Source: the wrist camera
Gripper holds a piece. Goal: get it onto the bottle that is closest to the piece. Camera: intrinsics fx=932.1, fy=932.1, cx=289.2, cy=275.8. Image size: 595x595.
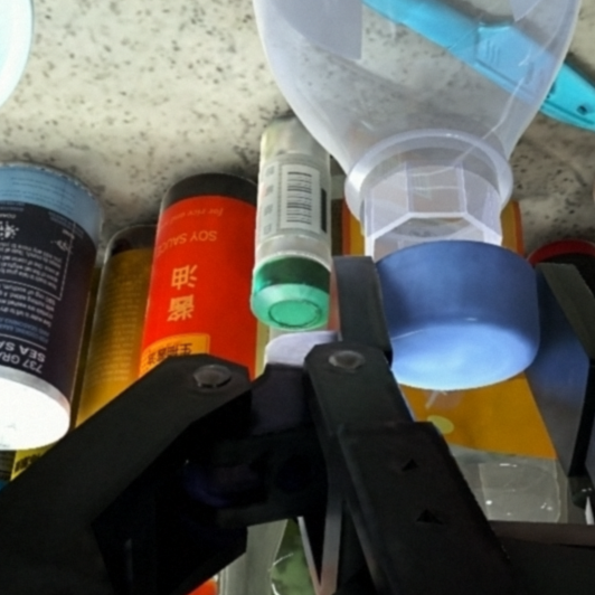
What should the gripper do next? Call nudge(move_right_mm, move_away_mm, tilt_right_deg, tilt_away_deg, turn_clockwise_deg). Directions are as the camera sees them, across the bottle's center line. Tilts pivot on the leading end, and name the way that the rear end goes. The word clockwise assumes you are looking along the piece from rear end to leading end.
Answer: nudge(-2.4, -1.9, 1, -5, 0)
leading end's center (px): [447, 284]
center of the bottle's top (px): [432, 254]
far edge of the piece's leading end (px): [450, 323]
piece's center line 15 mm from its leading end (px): [452, 357]
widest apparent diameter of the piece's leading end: 175 px
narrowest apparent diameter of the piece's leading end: 84 px
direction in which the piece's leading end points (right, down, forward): [0.03, -0.87, 0.50]
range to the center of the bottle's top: 17.8 cm
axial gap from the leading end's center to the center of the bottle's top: 5.8 mm
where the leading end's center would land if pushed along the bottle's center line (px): [445, 259]
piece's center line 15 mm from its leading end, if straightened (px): [453, 354]
